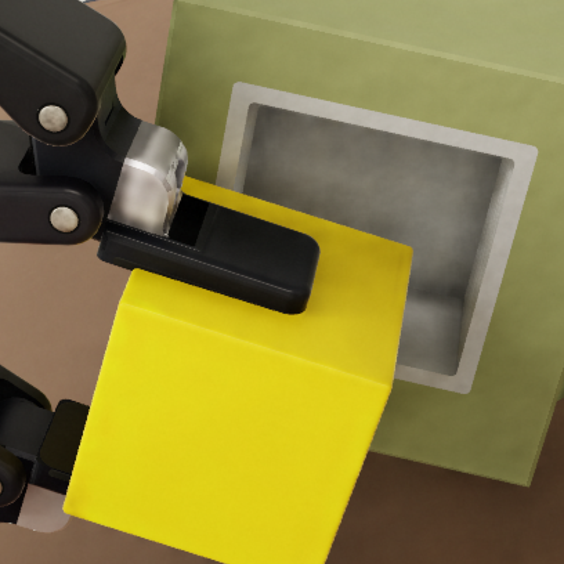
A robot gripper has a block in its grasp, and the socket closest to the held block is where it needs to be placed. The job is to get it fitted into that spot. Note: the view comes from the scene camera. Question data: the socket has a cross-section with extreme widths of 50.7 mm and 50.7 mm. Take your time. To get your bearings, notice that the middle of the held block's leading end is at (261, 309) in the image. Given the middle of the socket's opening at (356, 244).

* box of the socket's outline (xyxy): [208, 101, 516, 377]
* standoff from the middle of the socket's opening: 2 mm
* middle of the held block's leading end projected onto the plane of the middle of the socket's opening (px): (262, 304)
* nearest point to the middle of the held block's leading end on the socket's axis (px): (355, 248)
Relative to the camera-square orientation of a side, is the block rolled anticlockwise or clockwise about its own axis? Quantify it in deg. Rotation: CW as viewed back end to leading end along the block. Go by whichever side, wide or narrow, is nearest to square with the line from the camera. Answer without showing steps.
2° clockwise
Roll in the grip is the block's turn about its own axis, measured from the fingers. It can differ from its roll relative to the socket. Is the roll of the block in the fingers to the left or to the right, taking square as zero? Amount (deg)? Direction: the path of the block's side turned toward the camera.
1° left
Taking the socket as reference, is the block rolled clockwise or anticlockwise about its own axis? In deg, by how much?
6° clockwise
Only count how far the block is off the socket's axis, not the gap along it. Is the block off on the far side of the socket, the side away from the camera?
Yes
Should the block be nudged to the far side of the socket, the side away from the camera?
No
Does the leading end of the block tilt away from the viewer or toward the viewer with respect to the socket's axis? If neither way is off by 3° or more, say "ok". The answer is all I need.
ok
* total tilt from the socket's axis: 1°
